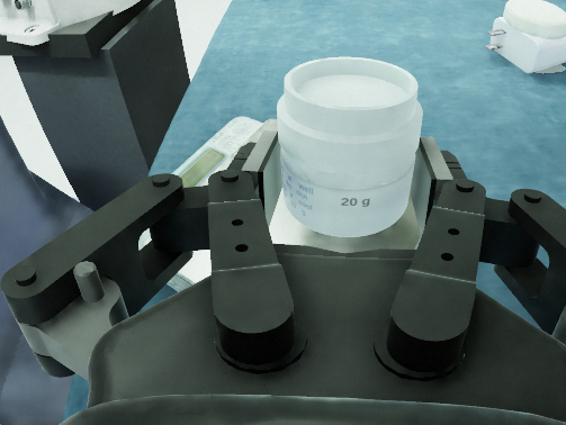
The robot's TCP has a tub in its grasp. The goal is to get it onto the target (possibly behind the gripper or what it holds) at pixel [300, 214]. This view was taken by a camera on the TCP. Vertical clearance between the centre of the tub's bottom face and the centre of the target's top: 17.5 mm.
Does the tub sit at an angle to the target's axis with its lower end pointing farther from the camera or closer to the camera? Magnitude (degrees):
Closer, 10°
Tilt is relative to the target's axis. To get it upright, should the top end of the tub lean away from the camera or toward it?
toward
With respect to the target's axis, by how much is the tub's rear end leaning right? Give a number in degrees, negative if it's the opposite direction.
1
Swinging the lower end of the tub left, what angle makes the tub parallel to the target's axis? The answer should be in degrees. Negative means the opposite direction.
-1
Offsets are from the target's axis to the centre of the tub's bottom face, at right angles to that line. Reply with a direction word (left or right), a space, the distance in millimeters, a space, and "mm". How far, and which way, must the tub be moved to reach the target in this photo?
left 18.4 mm
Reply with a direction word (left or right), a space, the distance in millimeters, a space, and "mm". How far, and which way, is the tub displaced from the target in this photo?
right 18.4 mm
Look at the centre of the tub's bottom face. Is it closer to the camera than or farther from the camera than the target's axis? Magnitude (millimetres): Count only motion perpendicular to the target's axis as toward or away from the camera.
Closer, 6.0 mm
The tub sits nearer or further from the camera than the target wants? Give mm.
Nearer, 6.0 mm.
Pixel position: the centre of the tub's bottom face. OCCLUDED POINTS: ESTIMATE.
(345, 197)
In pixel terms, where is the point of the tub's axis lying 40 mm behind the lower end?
(350, 104)
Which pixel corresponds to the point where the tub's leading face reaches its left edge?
(284, 197)
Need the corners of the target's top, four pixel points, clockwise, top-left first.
(137, 245), (270, 116), (448, 177), (354, 370)
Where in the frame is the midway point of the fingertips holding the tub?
(347, 163)
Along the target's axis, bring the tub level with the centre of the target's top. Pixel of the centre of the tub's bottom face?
(344, 225)
